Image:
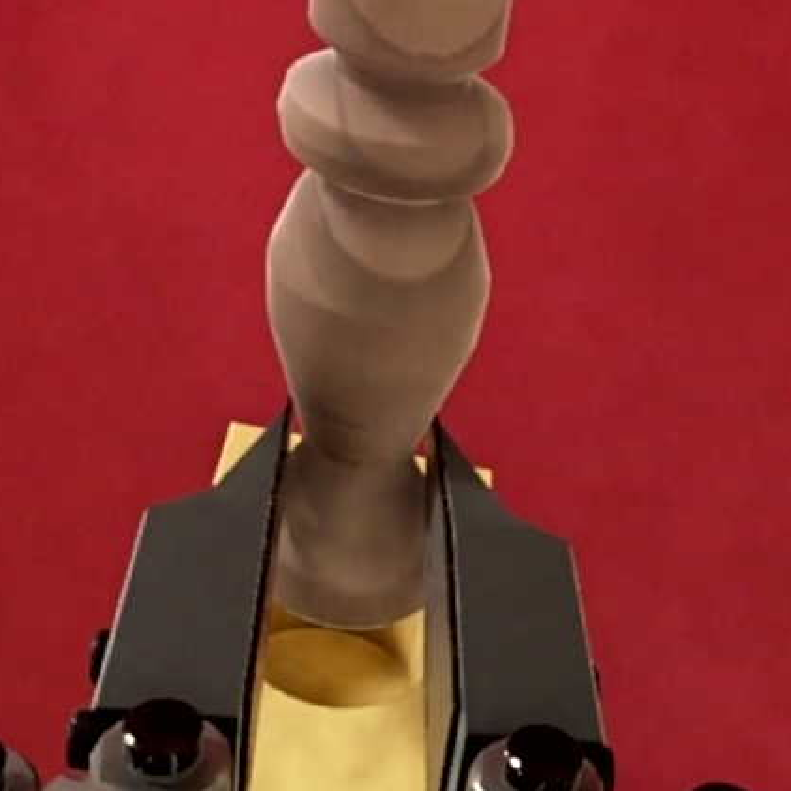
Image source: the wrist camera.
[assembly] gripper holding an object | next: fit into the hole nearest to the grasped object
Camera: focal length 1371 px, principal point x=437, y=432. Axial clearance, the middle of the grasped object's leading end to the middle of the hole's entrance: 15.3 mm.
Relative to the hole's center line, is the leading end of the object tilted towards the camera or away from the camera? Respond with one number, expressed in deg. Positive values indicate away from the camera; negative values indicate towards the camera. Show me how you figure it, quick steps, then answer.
Leading end at x=343, y=572
50 mm back along its center line: x=407, y=221
If it were straight, that would be at x=410, y=228
The difference has a component of 6.7 px away from the camera
At about 5.5 px/mm, that's 6.7 / 5.5 = 1.2 mm
Its rear end leans asin(1.2 / 50) = 1° that way, so its leading end points towards the camera
Answer: -1

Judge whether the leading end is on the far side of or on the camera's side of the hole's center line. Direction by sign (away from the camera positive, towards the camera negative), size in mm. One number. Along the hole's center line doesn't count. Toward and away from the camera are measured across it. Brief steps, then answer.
Leading end at x=343, y=572, hole at x=335, y=633
Gap along the axis ≈ 15.3 mm
Pushed straight in, it lands at x=327, y=652
Its miss has a component of 20.3 px towards the camera
Scale that way ≈ 5.98 px/mm
Offset = 20.3 / 5.98 = 3.4 mm
Answer: -3.4

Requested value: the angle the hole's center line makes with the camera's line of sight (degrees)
40

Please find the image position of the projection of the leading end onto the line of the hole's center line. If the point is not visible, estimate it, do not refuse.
x=351, y=553

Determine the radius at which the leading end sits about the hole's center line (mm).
3.4
